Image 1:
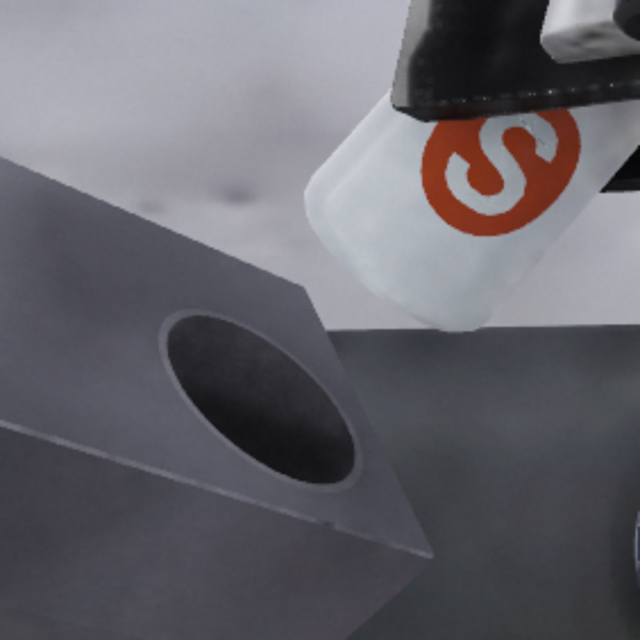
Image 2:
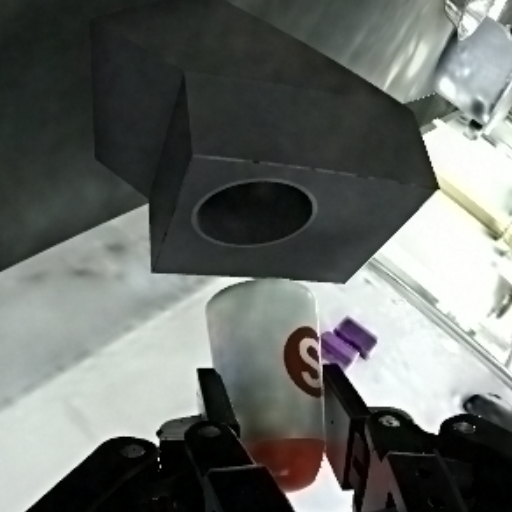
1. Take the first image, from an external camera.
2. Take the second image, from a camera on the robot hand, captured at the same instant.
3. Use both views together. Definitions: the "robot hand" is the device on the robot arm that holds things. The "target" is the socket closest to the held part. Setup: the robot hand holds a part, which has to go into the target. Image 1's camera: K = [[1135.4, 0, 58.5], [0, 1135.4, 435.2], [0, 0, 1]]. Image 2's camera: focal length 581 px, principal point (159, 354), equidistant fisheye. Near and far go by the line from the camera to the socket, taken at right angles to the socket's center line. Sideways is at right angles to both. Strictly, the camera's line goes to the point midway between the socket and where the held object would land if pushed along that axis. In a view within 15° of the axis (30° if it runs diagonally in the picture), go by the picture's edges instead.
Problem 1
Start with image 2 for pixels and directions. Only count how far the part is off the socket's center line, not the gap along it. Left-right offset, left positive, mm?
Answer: 2 mm

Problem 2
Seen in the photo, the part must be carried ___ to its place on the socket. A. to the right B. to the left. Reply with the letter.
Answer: A
